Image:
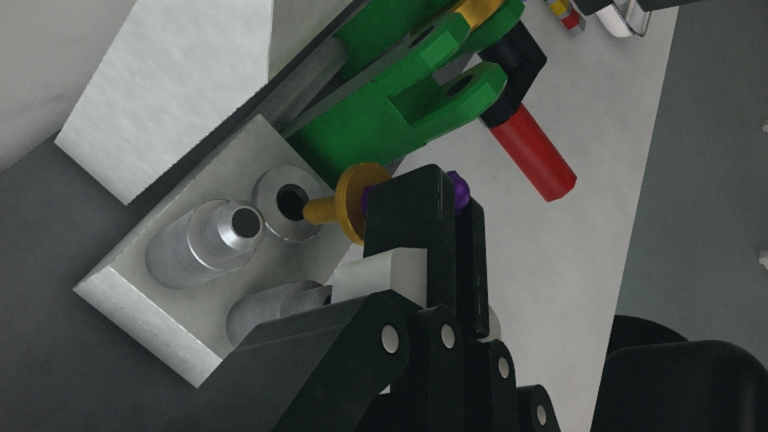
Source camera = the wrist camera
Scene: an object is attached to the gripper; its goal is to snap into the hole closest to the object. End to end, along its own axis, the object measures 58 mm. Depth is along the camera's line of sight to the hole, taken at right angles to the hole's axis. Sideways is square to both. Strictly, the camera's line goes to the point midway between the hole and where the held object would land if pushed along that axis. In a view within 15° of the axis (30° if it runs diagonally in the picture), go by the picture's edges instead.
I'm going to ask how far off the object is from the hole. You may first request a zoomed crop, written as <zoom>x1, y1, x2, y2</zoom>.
<zoom>250, 130, 390, 270</zoom>
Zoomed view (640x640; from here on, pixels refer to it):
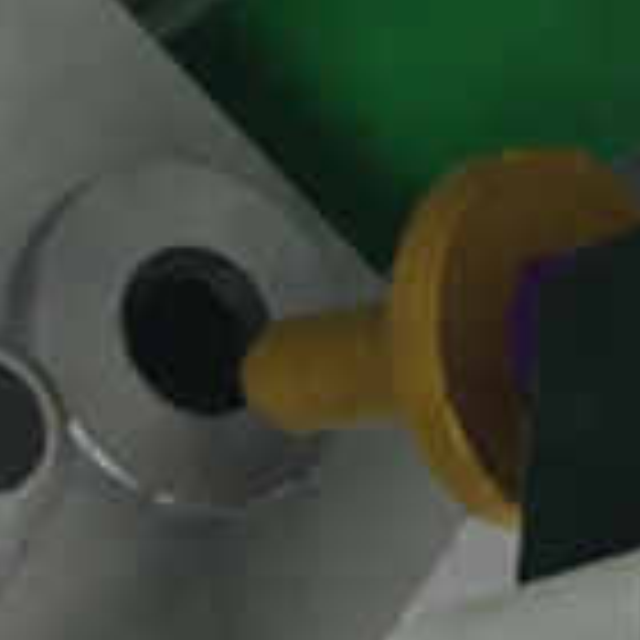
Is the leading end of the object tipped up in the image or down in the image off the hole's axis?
Up
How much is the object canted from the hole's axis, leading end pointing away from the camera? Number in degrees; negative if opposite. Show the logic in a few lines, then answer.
Leading end at [266, 377]
20 mm back along its center line: [476, 349]
If it were straight, that would be at [434, 300]
The difference has a component of 20.9 px away from the camera
At about 12.19 px/mm, that's 20.9 / 12.19 = 1.7 mm
Its tail end leans asin(1.7 / 20) = 5° that way, so its leading end points towards the camera
Answer: -5
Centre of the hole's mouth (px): [199, 330]
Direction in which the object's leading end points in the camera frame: [-0.76, 0.09, 0.65]
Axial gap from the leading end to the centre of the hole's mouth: 7.4 mm
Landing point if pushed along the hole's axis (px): [210, 403]
